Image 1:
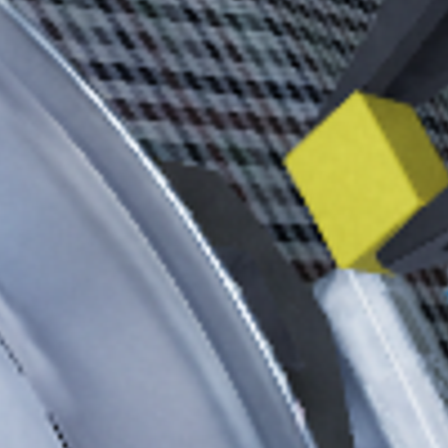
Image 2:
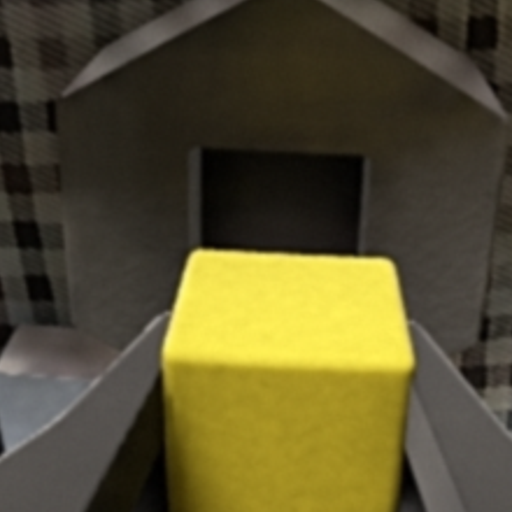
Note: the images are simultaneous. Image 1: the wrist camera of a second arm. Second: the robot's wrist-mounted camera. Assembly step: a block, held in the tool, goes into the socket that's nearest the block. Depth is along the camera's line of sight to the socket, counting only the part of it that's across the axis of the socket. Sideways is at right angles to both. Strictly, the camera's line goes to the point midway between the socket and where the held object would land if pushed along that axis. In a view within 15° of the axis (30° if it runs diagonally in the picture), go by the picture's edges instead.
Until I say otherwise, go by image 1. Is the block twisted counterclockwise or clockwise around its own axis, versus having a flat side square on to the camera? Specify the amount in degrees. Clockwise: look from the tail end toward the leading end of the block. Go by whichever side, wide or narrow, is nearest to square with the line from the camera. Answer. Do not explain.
20° clockwise

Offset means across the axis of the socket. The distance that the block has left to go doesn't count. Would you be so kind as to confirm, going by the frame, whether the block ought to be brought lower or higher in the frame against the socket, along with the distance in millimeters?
Lower, 3 mm

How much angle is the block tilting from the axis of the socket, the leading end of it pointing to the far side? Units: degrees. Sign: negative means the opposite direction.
3
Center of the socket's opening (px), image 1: (249, 306)
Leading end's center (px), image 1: (338, 219)
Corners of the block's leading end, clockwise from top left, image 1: (279, 158), (337, 169), (393, 279), (338, 271)
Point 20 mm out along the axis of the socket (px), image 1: (307, 261)
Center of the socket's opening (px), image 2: (276, 233)
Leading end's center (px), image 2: (288, 339)
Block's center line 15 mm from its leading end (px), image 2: (285, 399)
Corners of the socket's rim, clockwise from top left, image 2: (188, 146), (371, 155), (359, 312), (190, 303)
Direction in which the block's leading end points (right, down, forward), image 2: [0.01, -0.28, 0.96]
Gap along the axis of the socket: 33 mm
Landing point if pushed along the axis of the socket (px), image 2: (295, 235)
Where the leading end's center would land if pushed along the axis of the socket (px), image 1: (243, 293)

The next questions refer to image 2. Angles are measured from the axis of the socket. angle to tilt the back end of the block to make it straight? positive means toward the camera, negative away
-3°

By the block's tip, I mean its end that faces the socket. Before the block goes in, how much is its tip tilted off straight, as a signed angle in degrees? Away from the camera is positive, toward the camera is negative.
+3°
